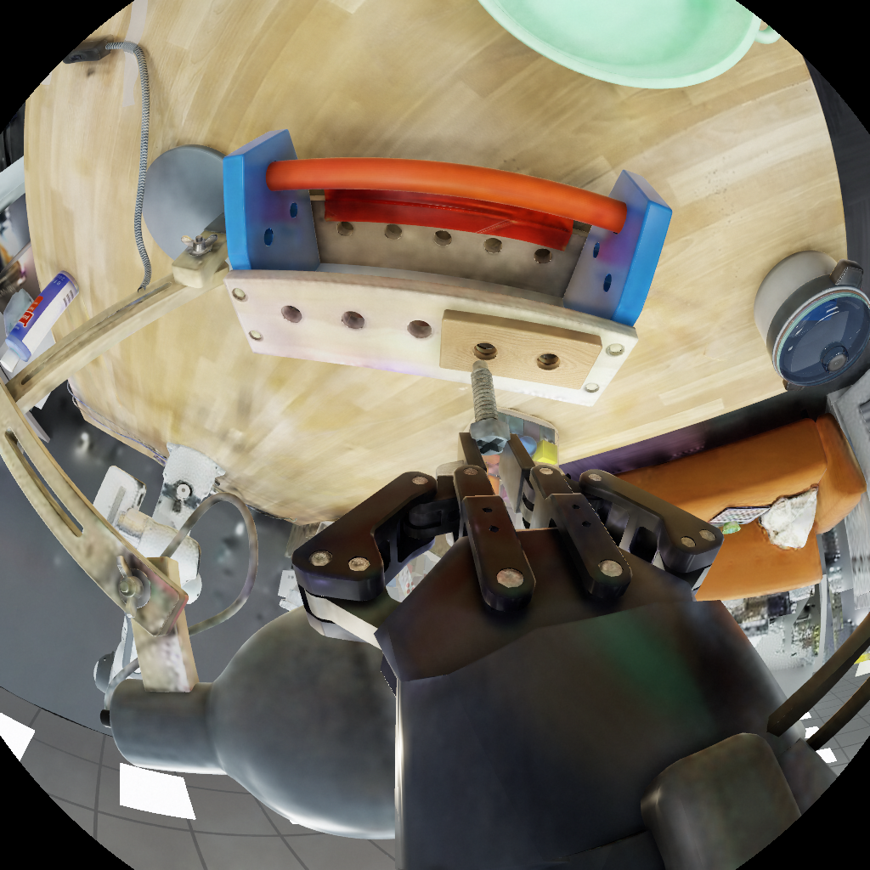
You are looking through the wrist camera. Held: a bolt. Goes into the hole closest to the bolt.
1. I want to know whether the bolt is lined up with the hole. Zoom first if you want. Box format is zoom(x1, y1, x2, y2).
zoom(430, 340, 530, 440)
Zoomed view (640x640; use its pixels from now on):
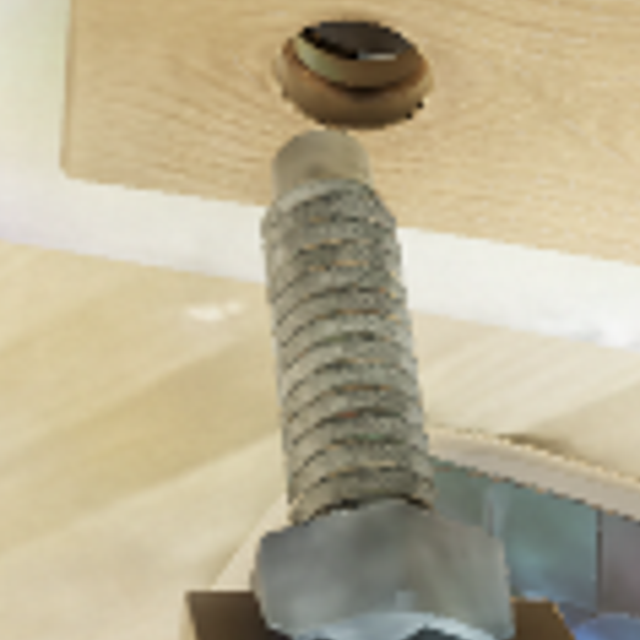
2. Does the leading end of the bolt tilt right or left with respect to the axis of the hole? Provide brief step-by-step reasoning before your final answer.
Leading end at (319, 158)
30 mm back along its center line: (354, 445)
If it were straight, that would be at (289, 446)
The difference has a component of 64.6 px right
At about 12.91 px/mm, that's 64.6 / 12.91 = 5.0 mm
Its rear end leans asin(5.0 / 30) = 10° that way, so its leading end points left
Final answer: left
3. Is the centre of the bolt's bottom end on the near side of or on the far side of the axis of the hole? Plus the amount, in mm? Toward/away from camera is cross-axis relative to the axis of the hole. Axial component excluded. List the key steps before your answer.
Leading end at (319, 158), hole at (352, 77)
Gap along the axis ≈ 9.4 mm
Pushed straight in, it lands at (327, 80)
Its miss has a component of 5.5 px to the far side
Scale that way ≈ 7.88 px/mm
Offset = 5.5 / 7.88 = 0.7 mm
Final answer: far side, 0.7 mm
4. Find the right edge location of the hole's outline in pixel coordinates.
(430, 85)
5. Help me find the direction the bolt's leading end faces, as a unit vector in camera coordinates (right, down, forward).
[-0.02, -0.85, 0.52]
